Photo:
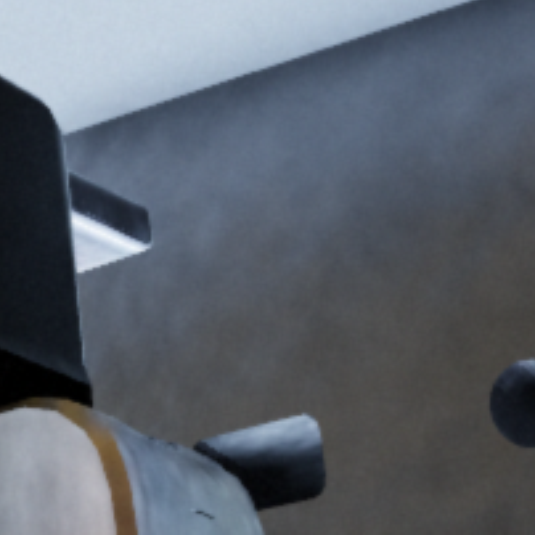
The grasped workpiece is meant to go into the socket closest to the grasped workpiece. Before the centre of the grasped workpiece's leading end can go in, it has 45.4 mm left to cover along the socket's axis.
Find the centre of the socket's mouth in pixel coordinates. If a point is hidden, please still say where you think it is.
(256, 468)
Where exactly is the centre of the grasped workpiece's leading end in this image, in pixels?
(101, 245)
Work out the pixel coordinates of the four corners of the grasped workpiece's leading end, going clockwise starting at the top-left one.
(47, 240), (151, 204), (158, 249), (52, 285)
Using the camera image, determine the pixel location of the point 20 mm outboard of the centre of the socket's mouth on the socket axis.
(160, 406)
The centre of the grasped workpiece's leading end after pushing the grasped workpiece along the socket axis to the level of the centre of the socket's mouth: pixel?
(330, 413)
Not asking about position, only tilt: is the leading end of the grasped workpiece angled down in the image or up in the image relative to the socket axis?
Up
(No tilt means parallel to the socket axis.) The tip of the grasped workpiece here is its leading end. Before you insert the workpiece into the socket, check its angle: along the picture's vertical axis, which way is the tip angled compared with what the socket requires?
Up
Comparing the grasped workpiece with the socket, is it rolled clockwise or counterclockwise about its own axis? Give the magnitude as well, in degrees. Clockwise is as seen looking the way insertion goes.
1 degree counterclockwise
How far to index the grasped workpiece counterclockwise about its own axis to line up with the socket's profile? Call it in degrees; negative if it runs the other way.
-1
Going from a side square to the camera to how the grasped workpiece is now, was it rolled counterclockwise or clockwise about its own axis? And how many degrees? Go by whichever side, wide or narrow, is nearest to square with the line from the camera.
36 degrees counterclockwise
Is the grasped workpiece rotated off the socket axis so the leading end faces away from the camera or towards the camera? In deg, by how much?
4 degrees away
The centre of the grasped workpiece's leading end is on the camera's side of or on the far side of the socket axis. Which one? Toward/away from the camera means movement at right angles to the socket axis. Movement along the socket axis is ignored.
Camera's side
